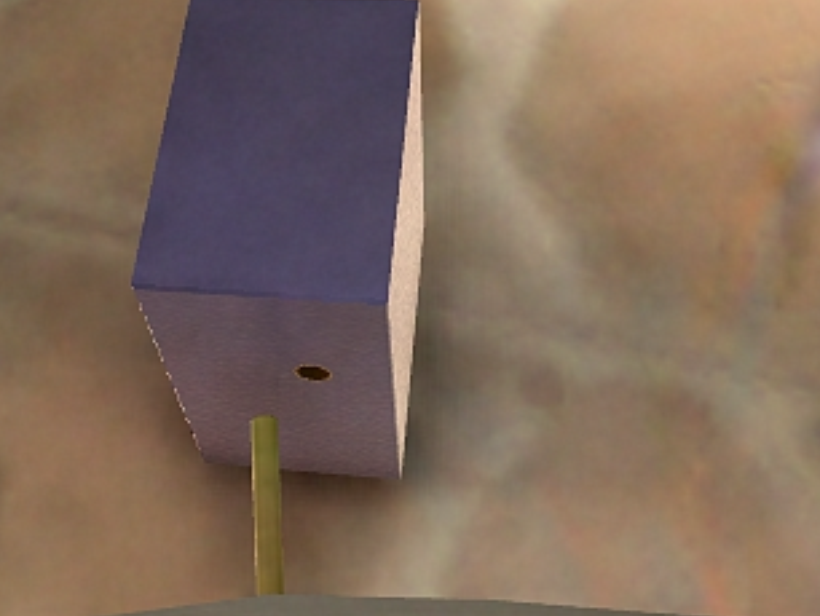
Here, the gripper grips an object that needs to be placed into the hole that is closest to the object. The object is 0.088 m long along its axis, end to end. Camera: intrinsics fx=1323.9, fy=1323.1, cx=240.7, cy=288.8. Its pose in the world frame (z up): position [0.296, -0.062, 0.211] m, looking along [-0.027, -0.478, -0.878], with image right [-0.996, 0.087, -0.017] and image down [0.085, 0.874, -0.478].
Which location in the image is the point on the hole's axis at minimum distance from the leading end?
[308, 411]
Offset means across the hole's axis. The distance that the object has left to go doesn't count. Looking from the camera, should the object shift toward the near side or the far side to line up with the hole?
Near side
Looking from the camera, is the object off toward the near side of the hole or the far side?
Far side
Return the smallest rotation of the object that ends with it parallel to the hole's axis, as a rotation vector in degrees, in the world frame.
[0, 0, -9]
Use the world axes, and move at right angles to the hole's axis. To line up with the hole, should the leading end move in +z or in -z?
+z
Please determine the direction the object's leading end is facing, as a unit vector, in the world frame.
[-0.07, -1.00, 0.00]
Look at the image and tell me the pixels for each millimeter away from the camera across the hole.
3.0
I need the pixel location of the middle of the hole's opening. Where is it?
[312, 373]
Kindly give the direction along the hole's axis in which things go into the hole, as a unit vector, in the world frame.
[-0.23, -0.97, 0.00]
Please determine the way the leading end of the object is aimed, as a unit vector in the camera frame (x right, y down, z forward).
[-0.01, -0.88, 0.47]
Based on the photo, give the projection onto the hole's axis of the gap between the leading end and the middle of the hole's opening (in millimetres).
6.0 mm
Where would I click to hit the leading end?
[264, 420]
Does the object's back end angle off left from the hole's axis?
No
